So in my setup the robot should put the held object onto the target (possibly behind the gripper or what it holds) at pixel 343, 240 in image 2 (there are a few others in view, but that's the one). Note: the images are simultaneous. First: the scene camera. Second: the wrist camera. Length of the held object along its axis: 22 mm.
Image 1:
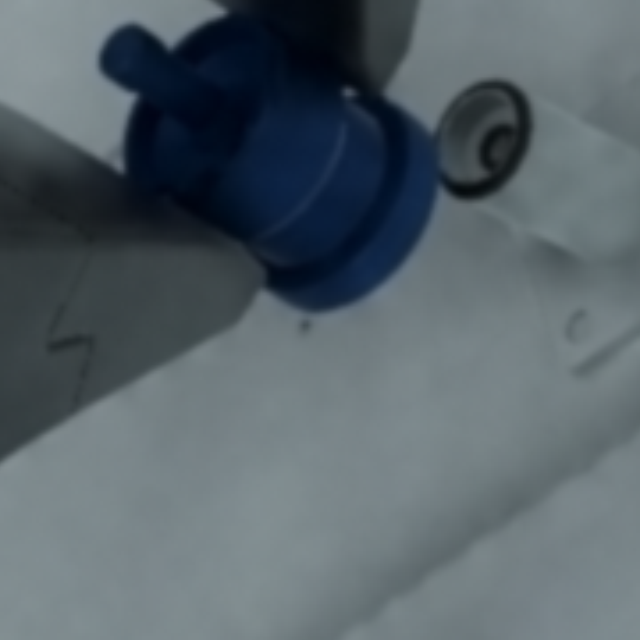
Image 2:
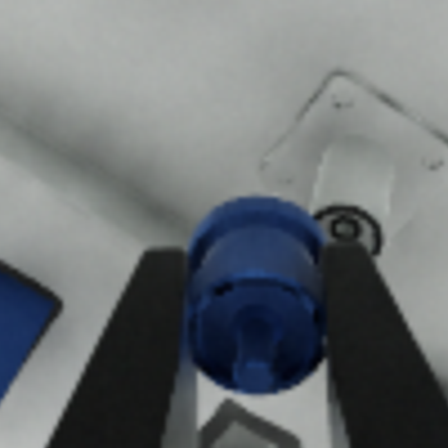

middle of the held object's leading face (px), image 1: (356, 214)
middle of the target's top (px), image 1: (477, 137)
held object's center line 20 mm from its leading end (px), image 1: (145, 65)
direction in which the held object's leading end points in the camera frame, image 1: [0.62, 0.46, 0.64]
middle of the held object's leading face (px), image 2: (259, 257)
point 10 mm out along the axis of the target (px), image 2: (332, 294)
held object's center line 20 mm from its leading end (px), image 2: (256, 365)
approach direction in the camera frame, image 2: [0.06, -0.53, 0.84]
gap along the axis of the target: 5.6 mm
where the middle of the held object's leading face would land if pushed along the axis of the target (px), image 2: (267, 228)
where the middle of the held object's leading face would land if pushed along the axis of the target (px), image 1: (413, 239)
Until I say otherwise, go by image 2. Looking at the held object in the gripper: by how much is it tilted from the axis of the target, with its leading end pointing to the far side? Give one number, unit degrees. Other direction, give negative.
6
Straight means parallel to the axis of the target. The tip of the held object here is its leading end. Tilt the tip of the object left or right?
Right
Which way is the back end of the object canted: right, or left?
It's canted right.
